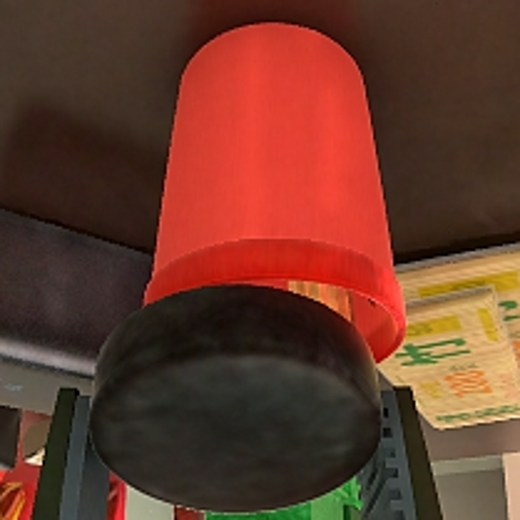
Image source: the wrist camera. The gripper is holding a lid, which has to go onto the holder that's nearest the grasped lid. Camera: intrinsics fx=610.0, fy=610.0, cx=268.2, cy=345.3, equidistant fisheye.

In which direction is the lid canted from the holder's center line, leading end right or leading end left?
Left
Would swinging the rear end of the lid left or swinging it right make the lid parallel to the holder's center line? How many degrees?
Left, 1.6°
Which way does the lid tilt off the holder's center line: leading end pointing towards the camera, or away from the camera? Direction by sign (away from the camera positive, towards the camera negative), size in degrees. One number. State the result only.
20.0
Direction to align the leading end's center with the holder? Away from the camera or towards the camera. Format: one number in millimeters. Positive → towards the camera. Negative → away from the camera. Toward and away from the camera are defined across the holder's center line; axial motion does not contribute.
0.6
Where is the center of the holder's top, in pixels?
(274, 342)
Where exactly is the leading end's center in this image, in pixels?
(235, 391)
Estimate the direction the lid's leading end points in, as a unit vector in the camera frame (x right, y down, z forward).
[-0.04, -0.73, 0.69]
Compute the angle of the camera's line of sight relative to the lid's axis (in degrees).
50.8°
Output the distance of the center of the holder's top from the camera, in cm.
11.6 cm
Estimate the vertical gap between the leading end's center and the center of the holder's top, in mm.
9.8 mm
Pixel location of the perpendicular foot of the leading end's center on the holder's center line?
(274, 390)
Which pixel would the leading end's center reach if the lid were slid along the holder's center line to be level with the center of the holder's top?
(236, 343)
